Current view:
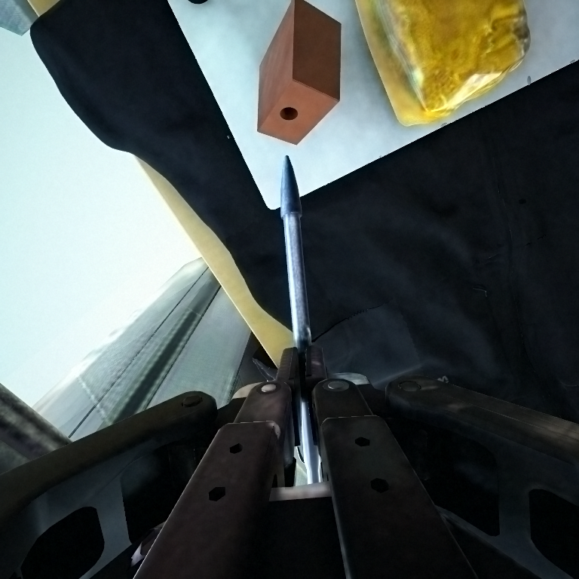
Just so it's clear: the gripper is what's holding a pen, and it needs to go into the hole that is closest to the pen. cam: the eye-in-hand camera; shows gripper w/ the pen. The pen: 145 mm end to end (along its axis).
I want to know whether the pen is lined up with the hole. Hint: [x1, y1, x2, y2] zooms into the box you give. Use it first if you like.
[220, 80, 390, 250]
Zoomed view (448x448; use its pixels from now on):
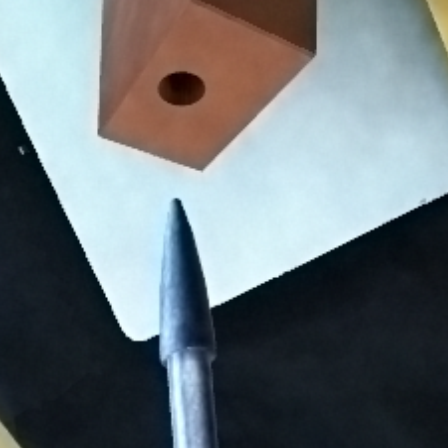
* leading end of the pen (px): (175, 201)
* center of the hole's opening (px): (181, 89)
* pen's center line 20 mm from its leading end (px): (184, 307)
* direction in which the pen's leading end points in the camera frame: [-0.08, -0.99, 0.14]
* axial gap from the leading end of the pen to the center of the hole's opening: 25.0 mm
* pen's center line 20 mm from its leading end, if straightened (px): (172, 310)
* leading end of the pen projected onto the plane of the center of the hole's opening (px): (179, 68)

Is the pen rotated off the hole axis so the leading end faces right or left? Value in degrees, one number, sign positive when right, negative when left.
-6

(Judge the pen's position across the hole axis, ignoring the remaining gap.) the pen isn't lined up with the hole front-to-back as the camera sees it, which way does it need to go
back, away from the camera

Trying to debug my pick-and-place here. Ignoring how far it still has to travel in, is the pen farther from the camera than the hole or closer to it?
Closer

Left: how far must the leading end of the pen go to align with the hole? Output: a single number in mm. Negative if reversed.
-0.5

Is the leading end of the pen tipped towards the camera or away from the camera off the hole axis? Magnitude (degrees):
4° away

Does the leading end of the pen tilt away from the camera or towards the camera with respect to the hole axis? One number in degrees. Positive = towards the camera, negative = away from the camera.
-4
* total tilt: 7°
